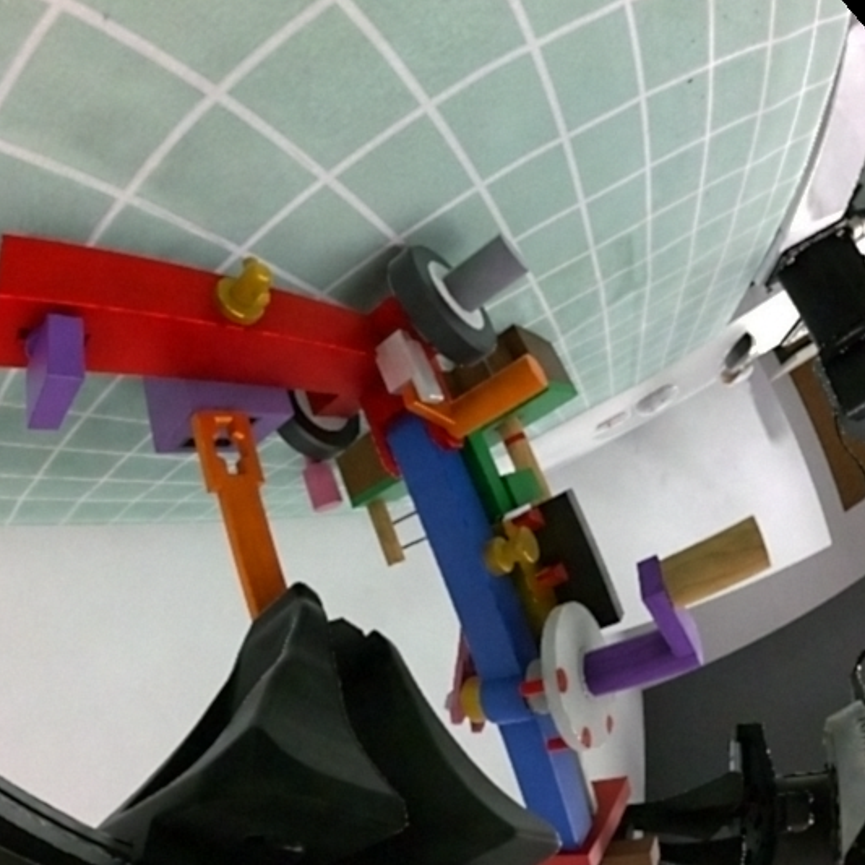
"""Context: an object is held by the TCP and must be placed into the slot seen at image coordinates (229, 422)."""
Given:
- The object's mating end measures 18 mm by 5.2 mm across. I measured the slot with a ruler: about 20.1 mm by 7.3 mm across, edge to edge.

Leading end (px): (219, 415)
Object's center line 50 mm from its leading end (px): (259, 568)
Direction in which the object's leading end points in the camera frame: [-0.31, -0.90, 0.31]
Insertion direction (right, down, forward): [-0.32, -0.90, 0.29]
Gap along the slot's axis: 2.9 mm
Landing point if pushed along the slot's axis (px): (217, 407)
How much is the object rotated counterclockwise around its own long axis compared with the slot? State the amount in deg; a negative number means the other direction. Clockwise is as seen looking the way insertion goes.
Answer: +5
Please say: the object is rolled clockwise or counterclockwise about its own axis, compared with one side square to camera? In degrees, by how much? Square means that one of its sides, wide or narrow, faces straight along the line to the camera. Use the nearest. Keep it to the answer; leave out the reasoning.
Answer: Clockwise, 30°
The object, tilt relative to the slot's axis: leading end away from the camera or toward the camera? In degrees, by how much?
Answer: Away, 1°
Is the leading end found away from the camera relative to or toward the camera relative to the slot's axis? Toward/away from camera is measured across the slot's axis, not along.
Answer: Toward
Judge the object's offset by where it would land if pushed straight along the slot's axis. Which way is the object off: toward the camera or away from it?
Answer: Toward the camera, 13.3 mm.
